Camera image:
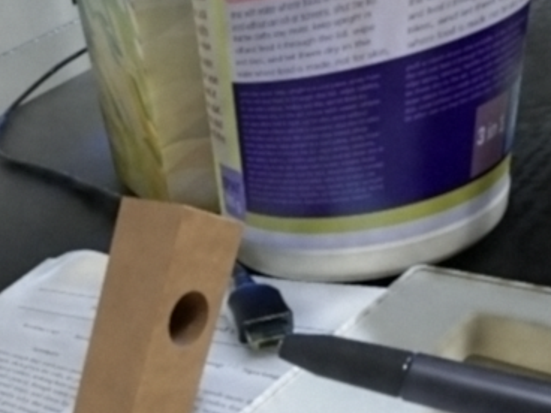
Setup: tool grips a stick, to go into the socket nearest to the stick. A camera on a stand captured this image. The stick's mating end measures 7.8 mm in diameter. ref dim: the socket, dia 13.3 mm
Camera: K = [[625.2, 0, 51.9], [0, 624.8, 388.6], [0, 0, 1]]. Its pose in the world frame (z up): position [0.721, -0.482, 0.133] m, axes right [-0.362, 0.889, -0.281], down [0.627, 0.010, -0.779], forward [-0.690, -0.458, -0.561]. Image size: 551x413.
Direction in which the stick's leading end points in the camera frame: [-0.76, -0.28, 0.58]

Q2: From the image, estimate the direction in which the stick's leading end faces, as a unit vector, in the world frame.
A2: [-0.30, -0.95, 0.11]
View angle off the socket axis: 51 deg
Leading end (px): (279, 344)

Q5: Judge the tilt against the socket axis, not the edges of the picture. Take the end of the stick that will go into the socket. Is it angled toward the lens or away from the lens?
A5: Toward the lens

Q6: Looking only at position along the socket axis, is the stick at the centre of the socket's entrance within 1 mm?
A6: No
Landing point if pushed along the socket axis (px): (161, 307)

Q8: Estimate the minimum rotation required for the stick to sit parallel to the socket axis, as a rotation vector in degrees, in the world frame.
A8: [5, -3, -13]
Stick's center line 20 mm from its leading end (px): (397, 373)

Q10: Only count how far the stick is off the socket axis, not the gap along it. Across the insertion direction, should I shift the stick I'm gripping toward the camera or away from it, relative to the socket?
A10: I should shift it away from the camera.

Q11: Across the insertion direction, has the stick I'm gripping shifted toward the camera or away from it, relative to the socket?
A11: It has shifted toward the camera.
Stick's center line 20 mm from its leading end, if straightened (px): (386, 378)

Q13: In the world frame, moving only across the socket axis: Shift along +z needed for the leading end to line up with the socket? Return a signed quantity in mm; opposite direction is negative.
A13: -7.1
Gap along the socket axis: 29.8 mm

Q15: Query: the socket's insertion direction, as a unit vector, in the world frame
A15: [-0.50, -0.87, 0.00]
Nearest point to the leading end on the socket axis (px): (304, 356)
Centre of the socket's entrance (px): (188, 319)
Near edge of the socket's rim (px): (170, 313)
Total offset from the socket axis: 10.0 mm
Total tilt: 14 deg
